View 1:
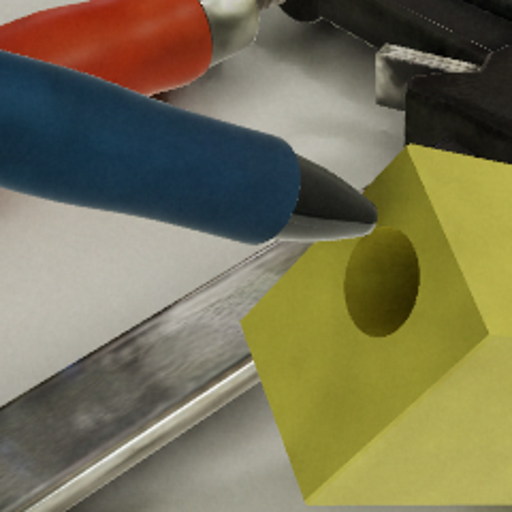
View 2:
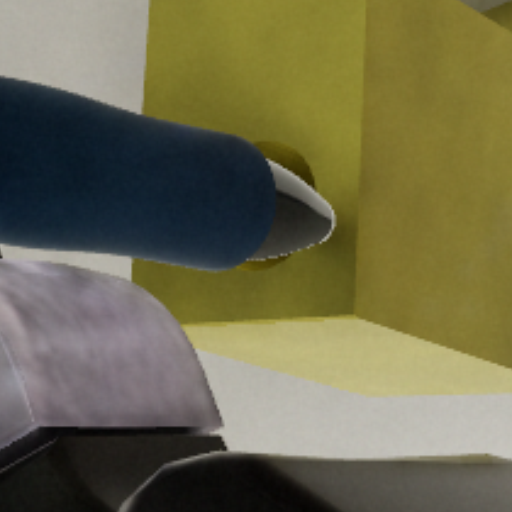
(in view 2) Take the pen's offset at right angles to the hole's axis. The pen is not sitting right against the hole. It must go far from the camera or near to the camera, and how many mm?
Far from the camera, by 7.1 mm.
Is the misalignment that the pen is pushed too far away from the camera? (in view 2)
No
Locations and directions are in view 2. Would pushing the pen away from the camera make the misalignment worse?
No
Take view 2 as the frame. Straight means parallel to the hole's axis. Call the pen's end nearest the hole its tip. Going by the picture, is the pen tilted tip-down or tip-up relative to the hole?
tip-up
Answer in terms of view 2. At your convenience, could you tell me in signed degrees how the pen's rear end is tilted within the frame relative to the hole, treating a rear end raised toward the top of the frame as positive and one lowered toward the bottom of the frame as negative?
-5°
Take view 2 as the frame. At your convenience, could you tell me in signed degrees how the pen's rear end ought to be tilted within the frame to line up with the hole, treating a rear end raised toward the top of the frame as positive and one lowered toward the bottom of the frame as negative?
+5°
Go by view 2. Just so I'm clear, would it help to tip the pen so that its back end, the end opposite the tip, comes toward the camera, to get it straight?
No
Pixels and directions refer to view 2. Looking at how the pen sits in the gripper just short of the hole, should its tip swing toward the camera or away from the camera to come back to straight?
Its tip should swing 3° toward the camera.
